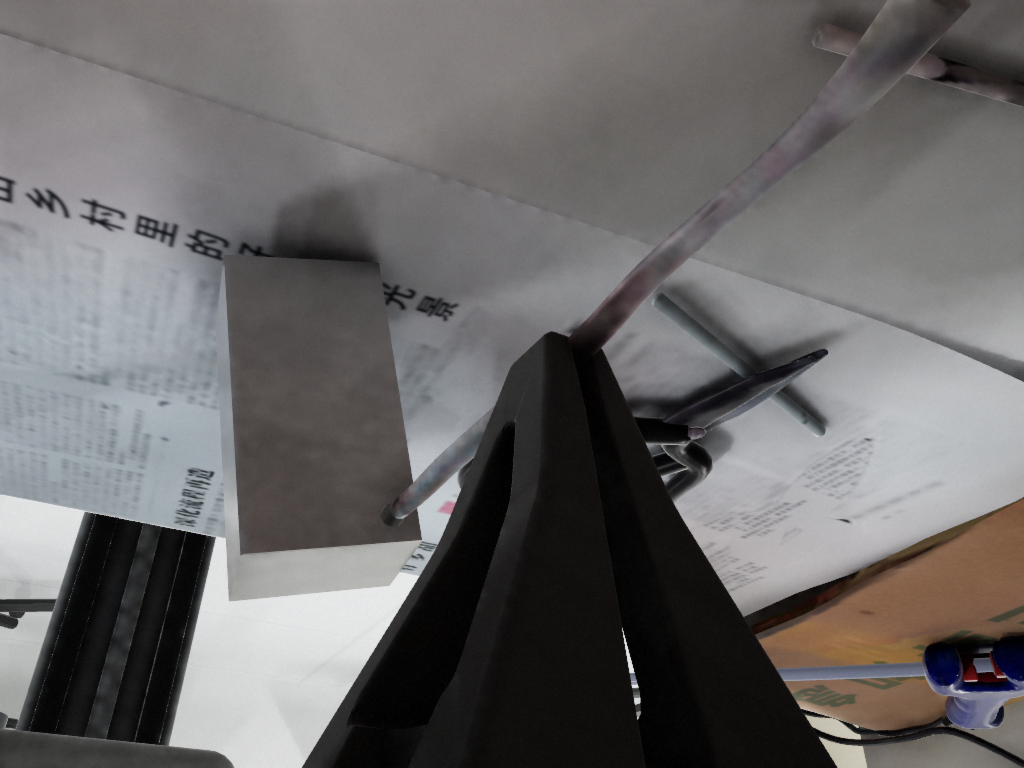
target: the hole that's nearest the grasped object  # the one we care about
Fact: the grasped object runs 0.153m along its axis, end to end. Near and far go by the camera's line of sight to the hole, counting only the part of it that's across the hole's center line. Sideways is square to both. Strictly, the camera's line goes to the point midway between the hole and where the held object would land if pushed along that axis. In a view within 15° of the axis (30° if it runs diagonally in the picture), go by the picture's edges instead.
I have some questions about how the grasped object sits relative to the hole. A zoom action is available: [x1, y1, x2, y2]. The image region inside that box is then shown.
[360, 470, 460, 570]
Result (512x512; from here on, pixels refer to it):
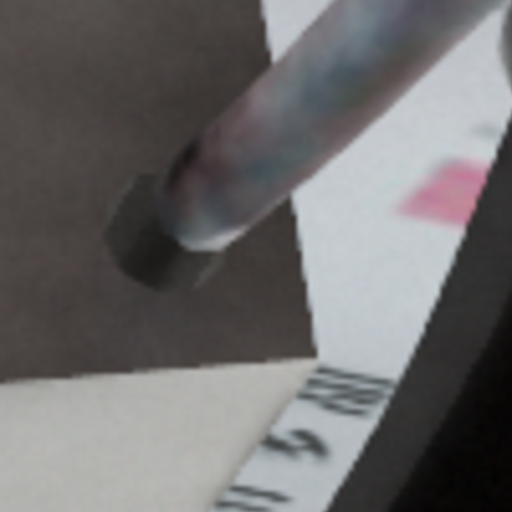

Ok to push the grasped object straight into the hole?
No. Swing the grasped object's back end 6.9° to the left, pivoting on its leading end. Move the grasped object 1 mm to the left and 1 mm further from the camera. Then push it straight in.

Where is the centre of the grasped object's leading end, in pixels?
[199, 202]

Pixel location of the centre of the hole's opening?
[166, 231]

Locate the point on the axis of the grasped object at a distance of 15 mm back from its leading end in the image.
[318, 90]

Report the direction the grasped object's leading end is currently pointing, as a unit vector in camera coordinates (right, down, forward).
[-0.44, 0.43, 0.79]

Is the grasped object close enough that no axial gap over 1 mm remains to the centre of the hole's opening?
no

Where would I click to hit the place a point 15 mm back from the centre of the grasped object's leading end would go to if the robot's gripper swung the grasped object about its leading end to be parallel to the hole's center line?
[281, 70]

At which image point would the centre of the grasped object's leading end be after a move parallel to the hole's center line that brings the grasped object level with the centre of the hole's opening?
[169, 250]
